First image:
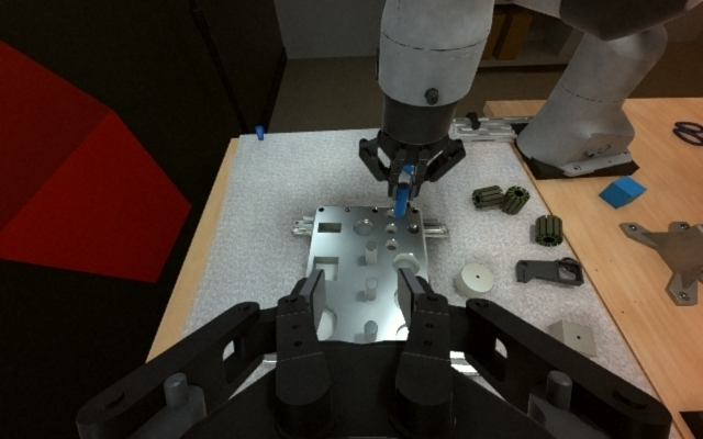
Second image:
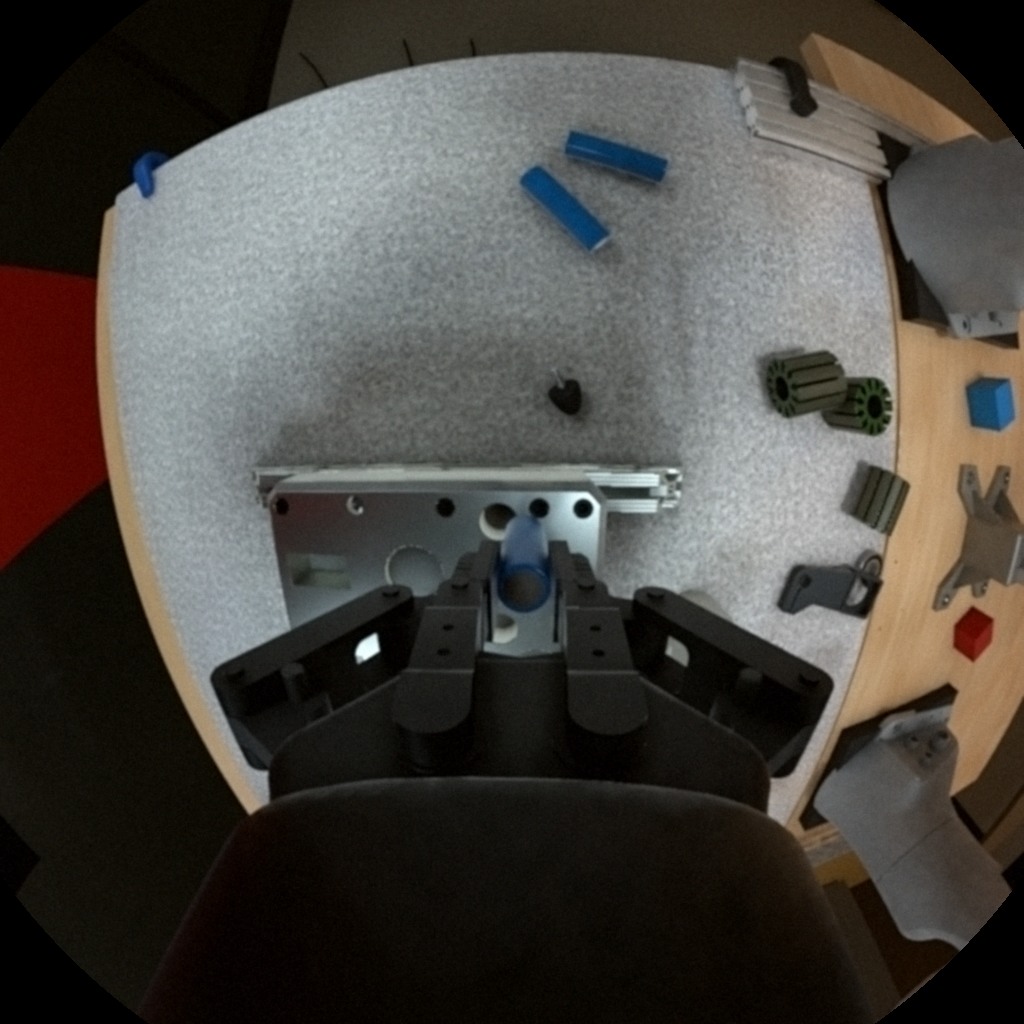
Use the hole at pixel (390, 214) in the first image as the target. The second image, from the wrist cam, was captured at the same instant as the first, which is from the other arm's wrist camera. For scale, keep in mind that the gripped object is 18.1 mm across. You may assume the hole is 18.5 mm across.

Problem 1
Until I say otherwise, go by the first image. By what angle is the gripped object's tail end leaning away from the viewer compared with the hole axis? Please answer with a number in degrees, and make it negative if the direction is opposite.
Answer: +1
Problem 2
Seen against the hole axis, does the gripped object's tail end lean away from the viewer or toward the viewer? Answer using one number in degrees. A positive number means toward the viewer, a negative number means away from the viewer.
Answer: -1
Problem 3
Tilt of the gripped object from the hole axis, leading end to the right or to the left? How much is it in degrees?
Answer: 0°
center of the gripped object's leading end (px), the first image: [399, 212]
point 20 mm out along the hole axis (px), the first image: [391, 206]
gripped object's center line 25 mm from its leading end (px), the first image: [400, 203]
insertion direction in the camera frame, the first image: [0.04, 0.58, 0.81]
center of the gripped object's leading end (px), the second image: [525, 533]
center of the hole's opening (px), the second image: [498, 522]
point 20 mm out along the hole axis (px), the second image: [495, 534]
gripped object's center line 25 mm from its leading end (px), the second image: [524, 550]
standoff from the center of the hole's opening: 7.9 mm
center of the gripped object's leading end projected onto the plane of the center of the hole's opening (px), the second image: [525, 528]
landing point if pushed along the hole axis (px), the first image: [398, 215]
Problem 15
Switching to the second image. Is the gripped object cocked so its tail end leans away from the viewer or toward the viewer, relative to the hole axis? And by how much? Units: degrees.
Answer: 1° toward
